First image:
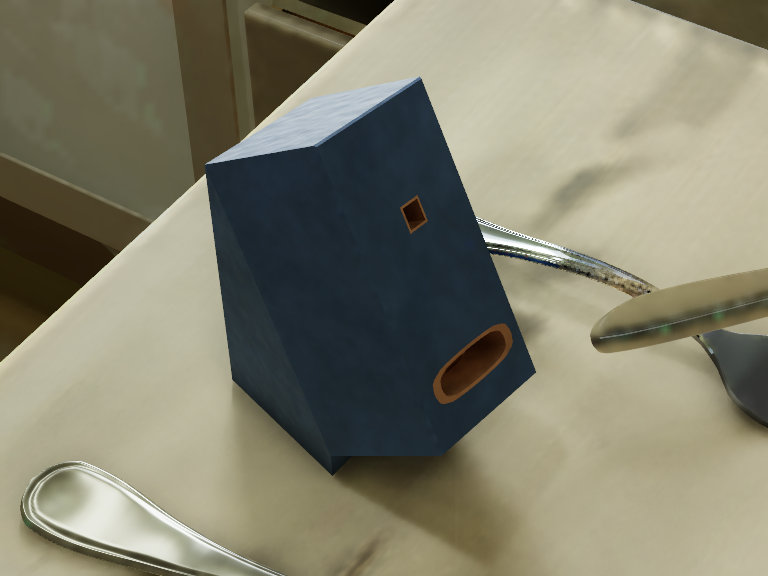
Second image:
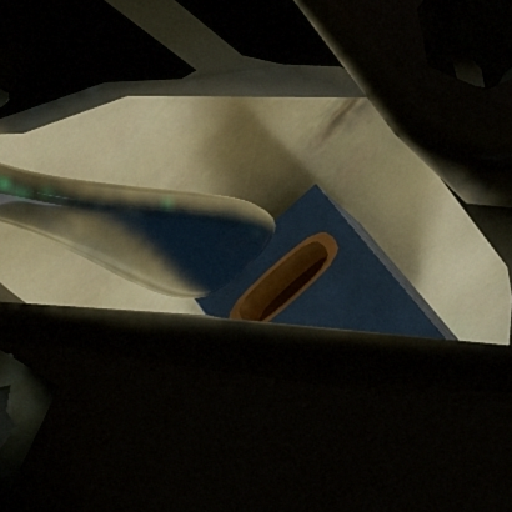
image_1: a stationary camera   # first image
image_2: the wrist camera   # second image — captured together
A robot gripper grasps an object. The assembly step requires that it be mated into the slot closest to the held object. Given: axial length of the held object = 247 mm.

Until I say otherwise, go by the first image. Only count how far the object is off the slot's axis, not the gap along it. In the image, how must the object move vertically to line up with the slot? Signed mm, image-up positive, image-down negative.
-6.0 mm
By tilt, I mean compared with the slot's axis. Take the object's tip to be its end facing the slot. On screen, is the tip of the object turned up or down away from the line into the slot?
down
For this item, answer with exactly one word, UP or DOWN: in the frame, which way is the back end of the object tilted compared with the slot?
UP
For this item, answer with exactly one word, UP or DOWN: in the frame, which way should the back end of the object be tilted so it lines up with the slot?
DOWN
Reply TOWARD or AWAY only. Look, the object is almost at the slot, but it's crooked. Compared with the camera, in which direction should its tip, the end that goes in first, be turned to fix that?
AWAY
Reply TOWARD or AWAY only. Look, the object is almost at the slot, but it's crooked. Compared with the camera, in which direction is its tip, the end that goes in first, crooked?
TOWARD
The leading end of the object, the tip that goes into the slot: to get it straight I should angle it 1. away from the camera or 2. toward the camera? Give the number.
1
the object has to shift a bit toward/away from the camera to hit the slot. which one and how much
away, 5.9 mm
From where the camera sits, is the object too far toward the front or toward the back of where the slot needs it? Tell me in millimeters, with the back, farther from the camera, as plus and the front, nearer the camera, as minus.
-5.9 mm
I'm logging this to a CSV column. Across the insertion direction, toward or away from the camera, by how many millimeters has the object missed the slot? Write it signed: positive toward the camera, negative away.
5.9
